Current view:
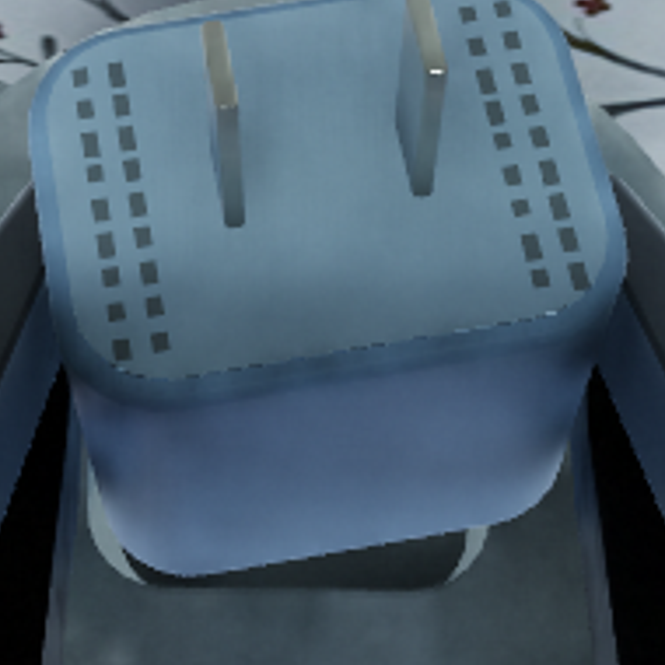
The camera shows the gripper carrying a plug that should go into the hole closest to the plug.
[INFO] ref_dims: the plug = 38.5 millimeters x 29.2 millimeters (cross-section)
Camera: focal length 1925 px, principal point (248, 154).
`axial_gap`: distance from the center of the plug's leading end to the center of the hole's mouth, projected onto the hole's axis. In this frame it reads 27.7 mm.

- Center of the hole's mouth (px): (288, 432)
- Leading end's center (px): (316, 390)
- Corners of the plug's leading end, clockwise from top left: (71, 276), (497, 205), (579, 514), (117, 596)
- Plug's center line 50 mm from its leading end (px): (322, 86)
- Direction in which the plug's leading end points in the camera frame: [0.02, 0.49, 0.87]
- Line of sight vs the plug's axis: 22.1°
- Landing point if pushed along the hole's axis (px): (317, 428)
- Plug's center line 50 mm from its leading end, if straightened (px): (315, 279)
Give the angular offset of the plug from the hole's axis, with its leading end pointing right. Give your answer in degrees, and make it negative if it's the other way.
-0.7
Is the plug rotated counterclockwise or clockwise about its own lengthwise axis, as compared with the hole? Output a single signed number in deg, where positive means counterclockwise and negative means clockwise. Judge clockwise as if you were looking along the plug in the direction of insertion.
11.1
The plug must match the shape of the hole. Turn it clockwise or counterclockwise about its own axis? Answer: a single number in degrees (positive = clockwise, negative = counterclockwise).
11.1
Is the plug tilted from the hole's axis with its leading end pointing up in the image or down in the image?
Down
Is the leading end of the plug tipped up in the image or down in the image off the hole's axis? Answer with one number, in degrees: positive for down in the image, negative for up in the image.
14.5
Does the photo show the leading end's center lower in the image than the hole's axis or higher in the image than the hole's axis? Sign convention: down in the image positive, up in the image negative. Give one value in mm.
-0.4
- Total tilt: 14.5°
